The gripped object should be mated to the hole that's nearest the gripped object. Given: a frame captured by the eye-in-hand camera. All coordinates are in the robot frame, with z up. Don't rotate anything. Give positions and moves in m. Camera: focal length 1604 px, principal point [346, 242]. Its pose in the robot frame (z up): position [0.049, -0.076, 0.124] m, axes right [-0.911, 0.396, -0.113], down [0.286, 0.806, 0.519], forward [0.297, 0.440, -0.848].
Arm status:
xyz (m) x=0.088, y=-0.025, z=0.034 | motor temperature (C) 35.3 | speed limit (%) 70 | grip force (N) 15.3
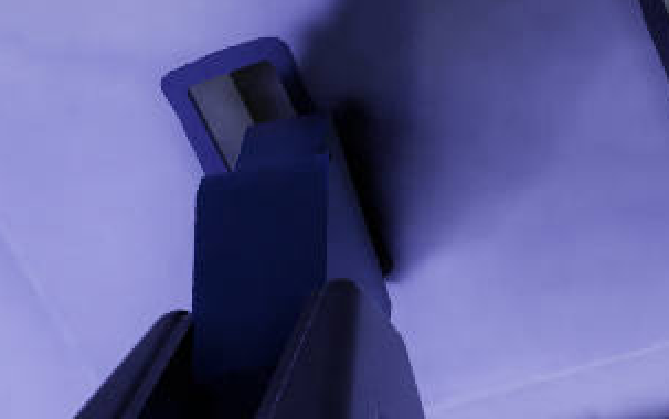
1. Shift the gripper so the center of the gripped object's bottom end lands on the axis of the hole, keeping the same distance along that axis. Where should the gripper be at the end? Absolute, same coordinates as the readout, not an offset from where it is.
x=0.090, y=-0.029, z=0.034

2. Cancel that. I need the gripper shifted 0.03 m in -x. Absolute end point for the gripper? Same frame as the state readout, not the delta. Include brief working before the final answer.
Now at x=0.088, y=-0.025, z=0.034
Move by x=-0.030, y=0.000, z=0.000
x: 0.088 - 0.030 = 0.058
y: -0.025 + 0.000 = -0.025
z: 0.034 + 0.000 = 0.034
Final answer: x=0.058, y=-0.025, z=0.034
